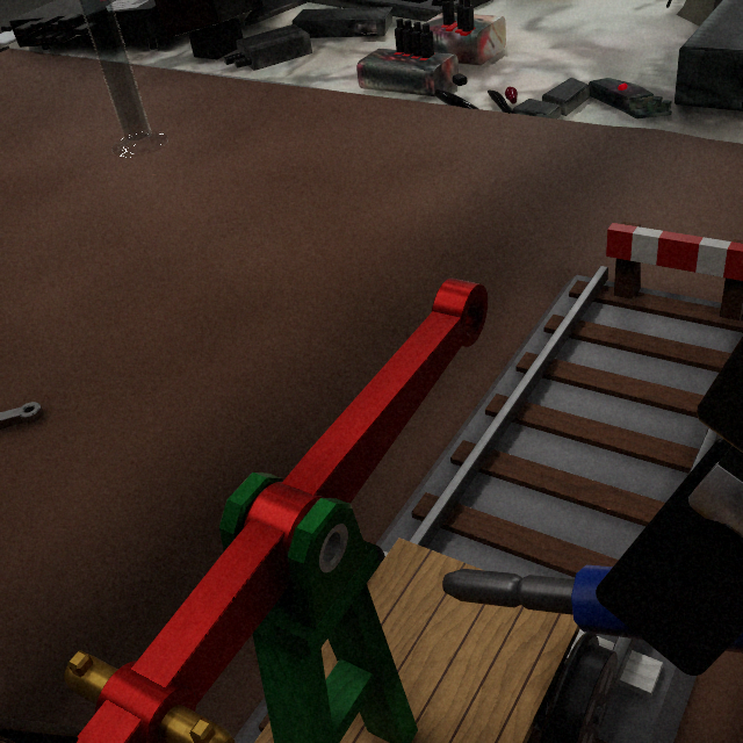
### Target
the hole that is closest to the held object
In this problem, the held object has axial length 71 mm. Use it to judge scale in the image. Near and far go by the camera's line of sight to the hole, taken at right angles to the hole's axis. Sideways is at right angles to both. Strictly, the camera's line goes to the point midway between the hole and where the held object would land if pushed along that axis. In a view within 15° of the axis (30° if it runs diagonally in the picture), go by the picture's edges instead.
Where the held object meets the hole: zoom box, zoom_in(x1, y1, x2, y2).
zoom_in(170, 423, 490, 743)
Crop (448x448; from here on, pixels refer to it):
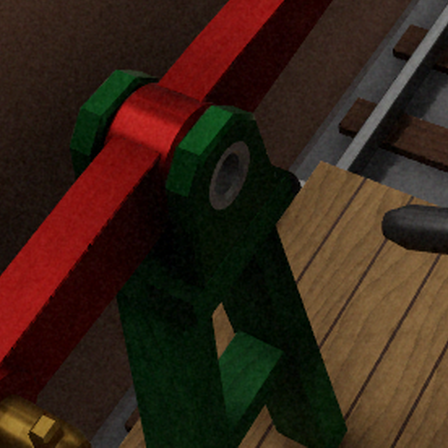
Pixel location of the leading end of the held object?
(388, 224)
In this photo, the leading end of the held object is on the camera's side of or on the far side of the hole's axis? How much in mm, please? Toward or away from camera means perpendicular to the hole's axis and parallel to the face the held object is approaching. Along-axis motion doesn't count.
Far side, 0.2 mm
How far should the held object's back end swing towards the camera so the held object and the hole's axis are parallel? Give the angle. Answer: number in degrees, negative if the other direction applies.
-13
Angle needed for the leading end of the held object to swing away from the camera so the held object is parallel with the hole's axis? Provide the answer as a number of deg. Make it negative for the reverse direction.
-13
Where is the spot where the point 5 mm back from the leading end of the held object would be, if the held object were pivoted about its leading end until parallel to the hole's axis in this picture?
(417, 236)
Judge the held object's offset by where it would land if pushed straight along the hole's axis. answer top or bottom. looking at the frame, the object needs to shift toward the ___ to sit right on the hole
bottom
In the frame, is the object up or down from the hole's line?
It's up from the line in the frame.
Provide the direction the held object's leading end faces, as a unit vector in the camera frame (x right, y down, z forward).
[-0.81, 0.05, 0.59]
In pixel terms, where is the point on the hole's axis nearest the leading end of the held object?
(383, 238)
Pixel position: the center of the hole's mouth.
(229, 175)
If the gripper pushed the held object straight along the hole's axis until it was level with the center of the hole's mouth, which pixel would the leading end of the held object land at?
(234, 162)
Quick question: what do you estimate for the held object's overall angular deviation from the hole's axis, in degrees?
18°
